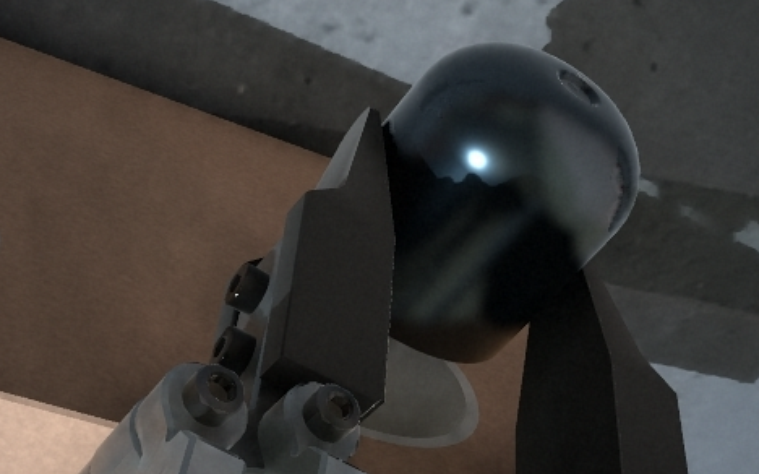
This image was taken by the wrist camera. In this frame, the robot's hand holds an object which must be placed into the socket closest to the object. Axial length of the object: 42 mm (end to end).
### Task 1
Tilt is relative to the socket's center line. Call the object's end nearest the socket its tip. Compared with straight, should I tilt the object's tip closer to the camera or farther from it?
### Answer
Closer to the camera.

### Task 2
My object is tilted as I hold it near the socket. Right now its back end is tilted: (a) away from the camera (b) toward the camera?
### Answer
b

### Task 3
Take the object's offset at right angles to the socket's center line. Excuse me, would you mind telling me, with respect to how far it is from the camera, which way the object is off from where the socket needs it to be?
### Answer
Too far from the camera

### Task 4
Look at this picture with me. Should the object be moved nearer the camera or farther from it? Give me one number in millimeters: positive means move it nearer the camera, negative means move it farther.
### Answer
+4.7 mm

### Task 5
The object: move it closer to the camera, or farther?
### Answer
Closer

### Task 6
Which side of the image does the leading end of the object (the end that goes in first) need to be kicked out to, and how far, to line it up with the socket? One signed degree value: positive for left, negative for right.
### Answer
-11°

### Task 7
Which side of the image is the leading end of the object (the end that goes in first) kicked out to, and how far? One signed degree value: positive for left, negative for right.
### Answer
11°

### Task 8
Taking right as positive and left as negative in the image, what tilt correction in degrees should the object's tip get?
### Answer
11°
